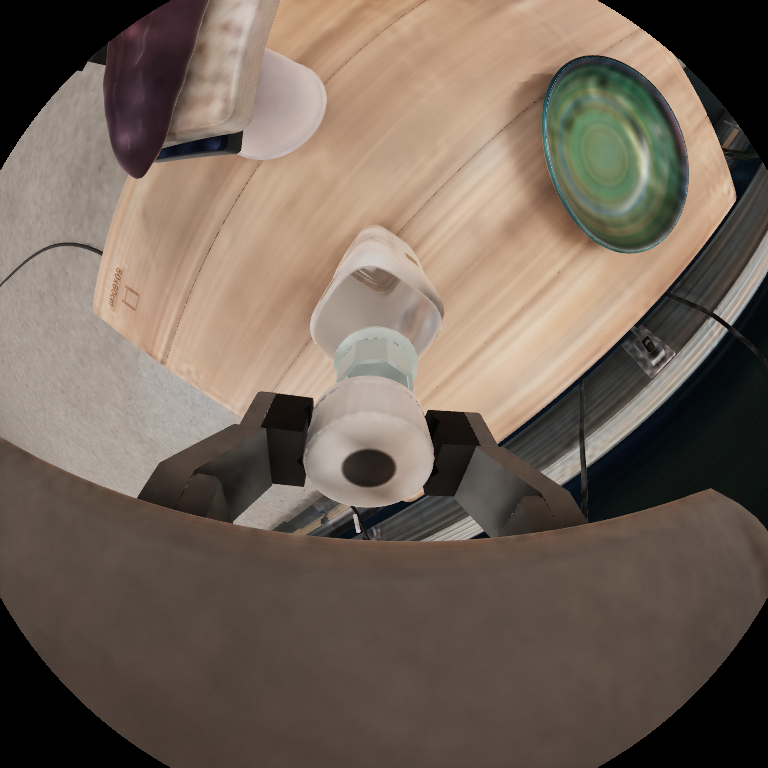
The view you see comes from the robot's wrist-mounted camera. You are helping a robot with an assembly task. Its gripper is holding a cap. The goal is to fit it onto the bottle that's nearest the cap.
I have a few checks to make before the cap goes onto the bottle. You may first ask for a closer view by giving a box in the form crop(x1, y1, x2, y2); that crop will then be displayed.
crop(250, 320, 480, 550)
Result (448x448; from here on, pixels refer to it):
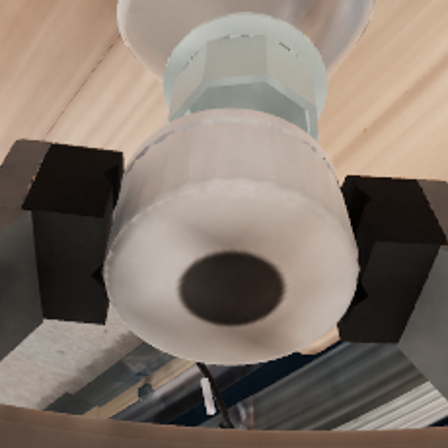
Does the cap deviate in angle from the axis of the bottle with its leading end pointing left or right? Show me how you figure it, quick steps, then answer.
Leading end at (229, 204)
10 mm back along its center line: (230, 250)
If it were straight, that would be at (228, 255)
The difference has a component of 2.5 px right
At about 7.68 px/mm, that's 2.5 / 7.68 = 0.3 mm
Its rear end leans asin(0.3 / 10) = 2° that way, so its leading end points left
Final answer: left
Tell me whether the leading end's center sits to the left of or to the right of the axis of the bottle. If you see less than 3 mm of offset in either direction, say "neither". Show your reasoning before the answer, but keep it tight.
Leading end at (229, 204), bottle at (244, 140)
Gap along the axis ≈ 16.3 mm
Pushed straight on, it lands at (232, 137)
Its miss has a component of 12.6 px left
Scale that way ≈ 6.04 px/mm
Offset = 12.6 / 6.04 = 2.1 mm
Final answer: neither
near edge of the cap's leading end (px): (230, 106)
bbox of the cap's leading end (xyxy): [120, 106, 338, 282]
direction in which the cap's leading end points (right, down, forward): [-0.05, -0.49, 0.87]
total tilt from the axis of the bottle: 6°
